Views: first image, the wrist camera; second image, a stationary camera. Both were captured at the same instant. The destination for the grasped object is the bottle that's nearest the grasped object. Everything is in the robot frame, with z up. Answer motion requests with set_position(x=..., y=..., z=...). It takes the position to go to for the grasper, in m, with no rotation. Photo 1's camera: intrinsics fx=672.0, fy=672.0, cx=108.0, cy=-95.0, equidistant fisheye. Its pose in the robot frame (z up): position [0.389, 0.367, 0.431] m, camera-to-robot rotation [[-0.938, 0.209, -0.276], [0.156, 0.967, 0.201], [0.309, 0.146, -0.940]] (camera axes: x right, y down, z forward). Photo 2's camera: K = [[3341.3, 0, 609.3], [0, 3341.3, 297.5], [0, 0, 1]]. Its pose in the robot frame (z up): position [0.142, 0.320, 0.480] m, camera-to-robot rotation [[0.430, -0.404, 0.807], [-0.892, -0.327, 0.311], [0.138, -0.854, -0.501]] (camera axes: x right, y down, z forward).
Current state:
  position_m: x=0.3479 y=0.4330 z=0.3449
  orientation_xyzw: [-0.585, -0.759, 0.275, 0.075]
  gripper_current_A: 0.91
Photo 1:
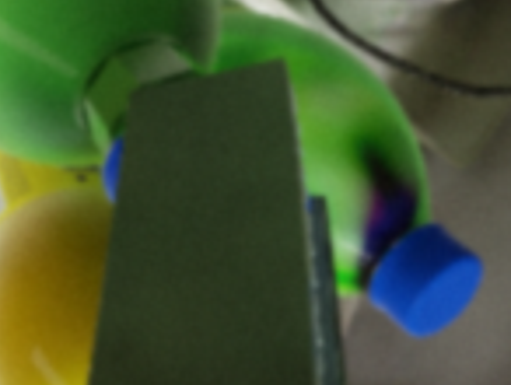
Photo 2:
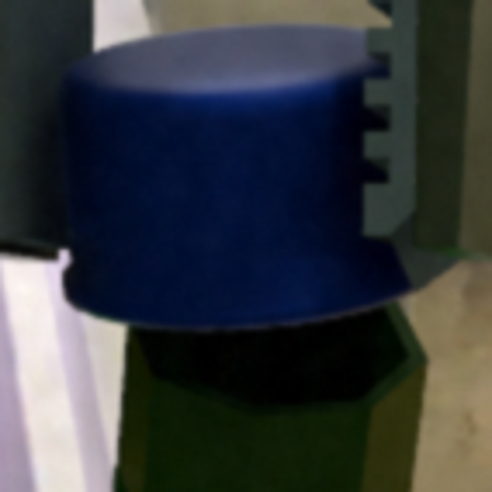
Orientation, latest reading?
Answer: [-0.585, -0.759, 0.275, 0.075]
